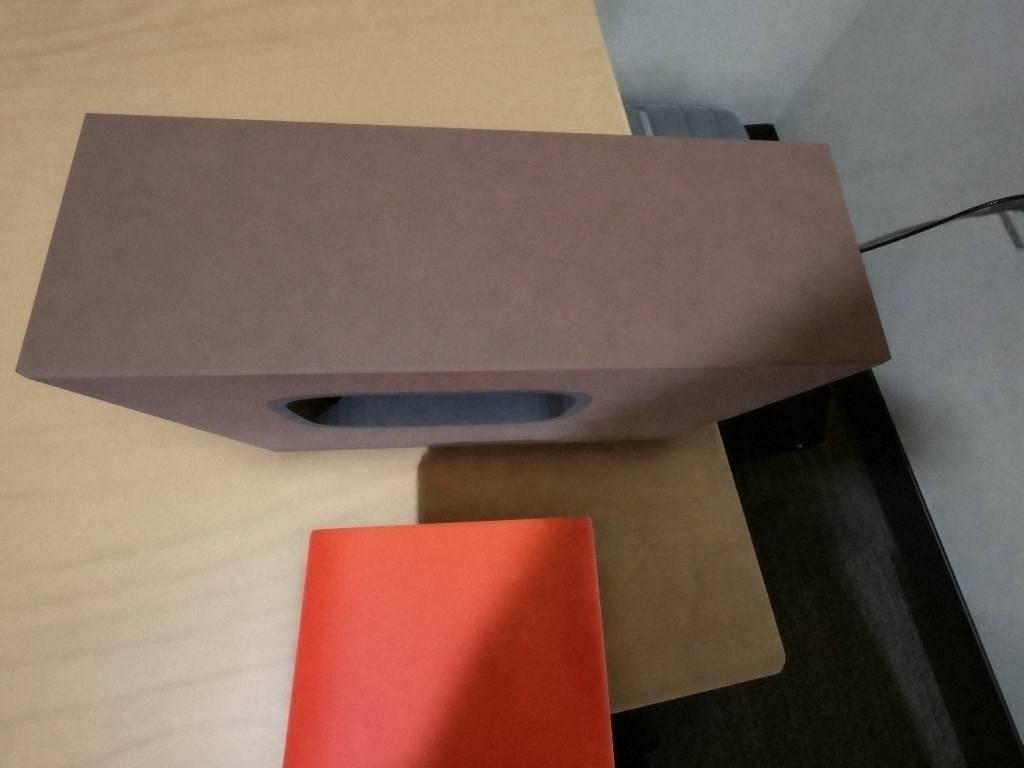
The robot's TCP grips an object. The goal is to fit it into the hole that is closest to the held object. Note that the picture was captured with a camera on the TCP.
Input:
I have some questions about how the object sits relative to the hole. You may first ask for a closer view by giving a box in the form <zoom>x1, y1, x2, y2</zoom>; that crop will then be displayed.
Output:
<zoom>160, 158, 770, 768</zoom>
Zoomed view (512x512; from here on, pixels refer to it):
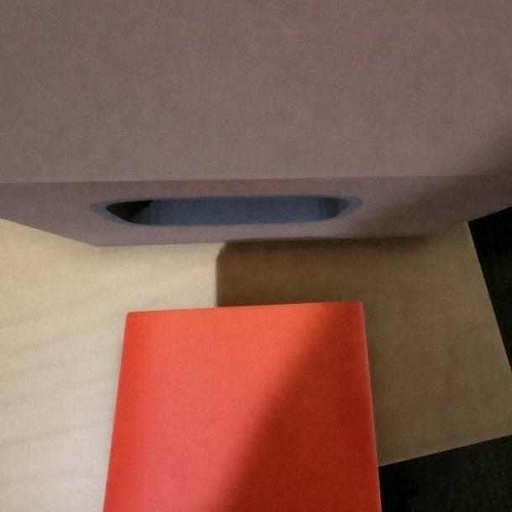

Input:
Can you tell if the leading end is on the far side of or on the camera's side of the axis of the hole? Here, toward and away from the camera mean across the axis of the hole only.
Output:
far side

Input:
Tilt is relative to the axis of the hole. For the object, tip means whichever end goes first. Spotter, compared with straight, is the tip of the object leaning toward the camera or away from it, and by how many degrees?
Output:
Away from the camera, 5°

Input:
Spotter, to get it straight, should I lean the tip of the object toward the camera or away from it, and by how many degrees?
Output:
Toward the camera, 5°

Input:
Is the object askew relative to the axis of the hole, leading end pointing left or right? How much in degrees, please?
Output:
right, 1°

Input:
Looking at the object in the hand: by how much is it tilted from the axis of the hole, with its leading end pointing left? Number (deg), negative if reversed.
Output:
-1

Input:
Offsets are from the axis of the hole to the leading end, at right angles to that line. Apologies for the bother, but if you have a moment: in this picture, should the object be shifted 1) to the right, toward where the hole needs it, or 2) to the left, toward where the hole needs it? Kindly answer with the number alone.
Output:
2

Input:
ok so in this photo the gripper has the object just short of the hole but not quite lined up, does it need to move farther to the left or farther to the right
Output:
farther to the left

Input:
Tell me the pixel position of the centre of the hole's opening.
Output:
(233, 213)

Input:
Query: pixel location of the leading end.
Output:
(248, 306)

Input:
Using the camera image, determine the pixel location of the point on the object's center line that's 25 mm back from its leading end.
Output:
(247, 469)

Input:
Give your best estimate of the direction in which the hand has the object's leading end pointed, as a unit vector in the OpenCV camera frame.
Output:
[-0.04, -0.94, 0.35]

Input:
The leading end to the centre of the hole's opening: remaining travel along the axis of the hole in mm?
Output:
17.3 mm

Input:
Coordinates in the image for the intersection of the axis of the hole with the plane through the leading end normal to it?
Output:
(233, 307)

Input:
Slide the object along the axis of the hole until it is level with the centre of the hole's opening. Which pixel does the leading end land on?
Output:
(247, 214)
